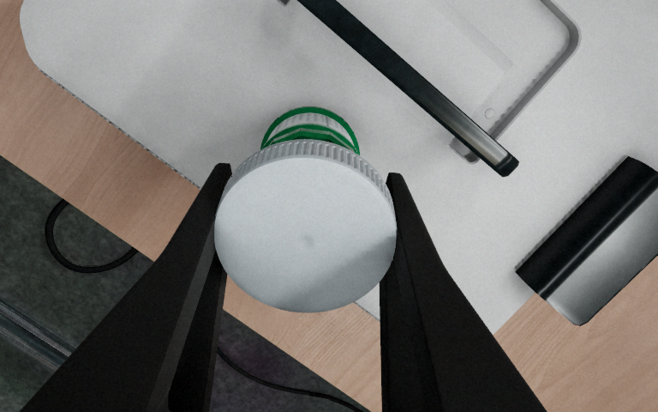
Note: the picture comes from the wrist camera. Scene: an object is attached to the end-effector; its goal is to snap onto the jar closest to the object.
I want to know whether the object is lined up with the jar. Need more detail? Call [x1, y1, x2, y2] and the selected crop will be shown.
[90, 20, 430, 360]
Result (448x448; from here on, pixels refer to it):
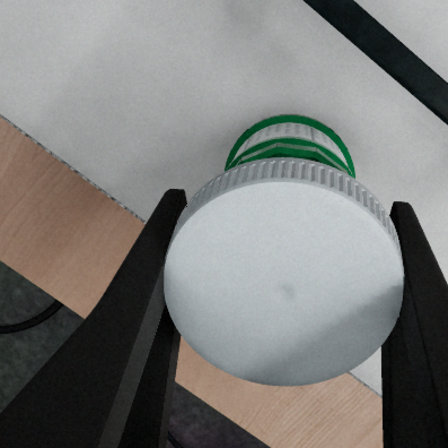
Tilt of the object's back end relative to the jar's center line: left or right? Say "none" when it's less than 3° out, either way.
none
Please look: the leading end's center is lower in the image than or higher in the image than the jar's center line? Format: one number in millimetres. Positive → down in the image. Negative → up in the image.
-2
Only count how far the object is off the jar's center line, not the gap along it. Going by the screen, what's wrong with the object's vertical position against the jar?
It's high
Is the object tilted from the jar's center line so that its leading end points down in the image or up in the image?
Up
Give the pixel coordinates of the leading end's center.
(285, 265)
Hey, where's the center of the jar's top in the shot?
(287, 222)
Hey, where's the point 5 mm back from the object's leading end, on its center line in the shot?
(284, 280)
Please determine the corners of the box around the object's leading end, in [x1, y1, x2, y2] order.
[171, 157, 400, 357]
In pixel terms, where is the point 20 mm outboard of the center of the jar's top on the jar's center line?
(286, 247)
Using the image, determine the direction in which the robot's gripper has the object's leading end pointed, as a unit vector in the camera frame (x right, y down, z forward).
[0.01, -0.48, 0.88]
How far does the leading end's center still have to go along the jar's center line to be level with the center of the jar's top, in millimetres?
Can't tell exactly when looking along the axis: about 32 to 49 mm. A look from the side would settle it.
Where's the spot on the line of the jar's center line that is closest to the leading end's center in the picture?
(285, 277)
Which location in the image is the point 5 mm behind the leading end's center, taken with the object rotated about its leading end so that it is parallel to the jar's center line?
(285, 274)
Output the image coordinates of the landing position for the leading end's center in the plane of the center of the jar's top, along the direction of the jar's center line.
(288, 212)
